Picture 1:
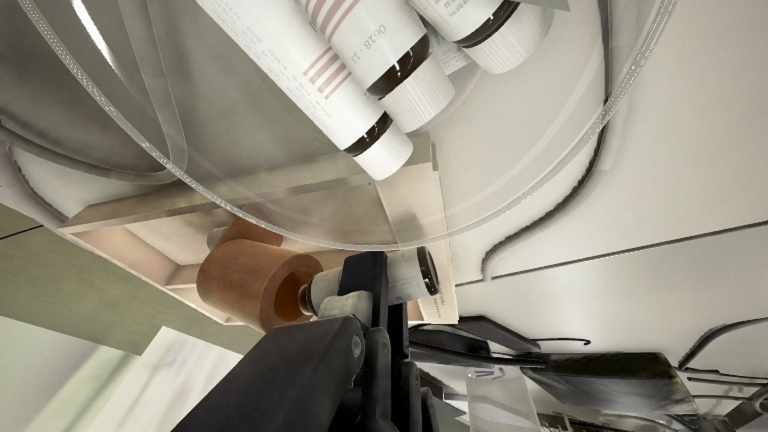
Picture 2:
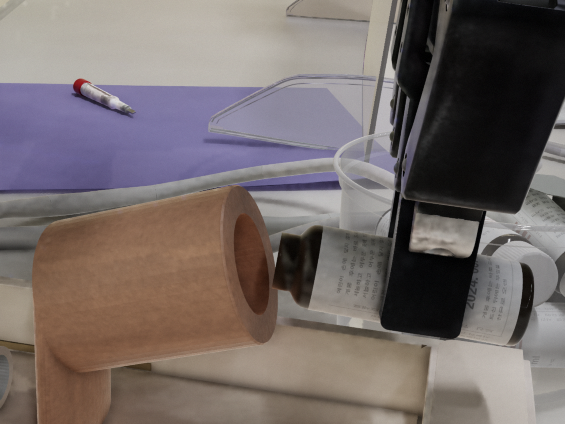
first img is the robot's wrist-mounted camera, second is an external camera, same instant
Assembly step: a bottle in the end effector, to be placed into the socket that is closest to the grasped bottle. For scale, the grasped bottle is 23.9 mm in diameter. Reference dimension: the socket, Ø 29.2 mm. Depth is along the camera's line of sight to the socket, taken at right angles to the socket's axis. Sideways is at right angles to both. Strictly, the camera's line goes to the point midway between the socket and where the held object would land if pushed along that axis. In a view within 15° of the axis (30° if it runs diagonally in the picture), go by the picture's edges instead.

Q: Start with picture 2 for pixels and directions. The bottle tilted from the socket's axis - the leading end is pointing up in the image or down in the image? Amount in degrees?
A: up, 20°
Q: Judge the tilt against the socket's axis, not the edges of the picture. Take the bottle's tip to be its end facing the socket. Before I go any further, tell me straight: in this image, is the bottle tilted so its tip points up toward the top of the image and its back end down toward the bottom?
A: Yes
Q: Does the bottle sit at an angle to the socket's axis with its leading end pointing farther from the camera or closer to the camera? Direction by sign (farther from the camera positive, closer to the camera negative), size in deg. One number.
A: -16
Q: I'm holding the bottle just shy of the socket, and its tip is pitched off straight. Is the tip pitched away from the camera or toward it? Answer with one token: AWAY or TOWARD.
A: TOWARD
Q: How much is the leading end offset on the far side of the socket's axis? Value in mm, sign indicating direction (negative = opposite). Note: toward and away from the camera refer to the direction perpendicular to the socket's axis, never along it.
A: -1.1
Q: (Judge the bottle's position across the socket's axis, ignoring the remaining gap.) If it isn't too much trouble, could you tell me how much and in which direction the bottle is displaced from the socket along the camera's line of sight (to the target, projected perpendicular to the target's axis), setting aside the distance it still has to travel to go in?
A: 1.1 mm toward the camera
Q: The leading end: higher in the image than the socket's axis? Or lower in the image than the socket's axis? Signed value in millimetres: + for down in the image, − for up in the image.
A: 0.2
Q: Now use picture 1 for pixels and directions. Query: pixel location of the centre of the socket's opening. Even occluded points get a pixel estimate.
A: (296, 294)
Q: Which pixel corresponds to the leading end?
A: (307, 299)
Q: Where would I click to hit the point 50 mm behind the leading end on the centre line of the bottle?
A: (393, 278)
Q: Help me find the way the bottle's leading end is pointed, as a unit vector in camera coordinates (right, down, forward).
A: [-0.92, 0.30, 0.26]
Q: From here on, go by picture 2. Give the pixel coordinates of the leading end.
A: (276, 260)
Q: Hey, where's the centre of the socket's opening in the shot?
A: (252, 263)
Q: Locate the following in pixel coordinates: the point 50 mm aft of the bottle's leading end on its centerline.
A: (452, 292)
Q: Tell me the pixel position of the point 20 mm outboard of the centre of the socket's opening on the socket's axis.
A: (319, 251)
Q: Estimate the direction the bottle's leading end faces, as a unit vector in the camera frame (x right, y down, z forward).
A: [-0.98, -0.18, 0.01]
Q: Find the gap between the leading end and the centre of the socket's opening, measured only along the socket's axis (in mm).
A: 7.6 mm
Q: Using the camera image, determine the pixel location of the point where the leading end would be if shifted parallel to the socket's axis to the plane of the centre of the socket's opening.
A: (251, 264)
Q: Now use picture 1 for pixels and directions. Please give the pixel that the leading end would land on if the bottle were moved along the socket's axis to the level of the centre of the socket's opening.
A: (297, 295)
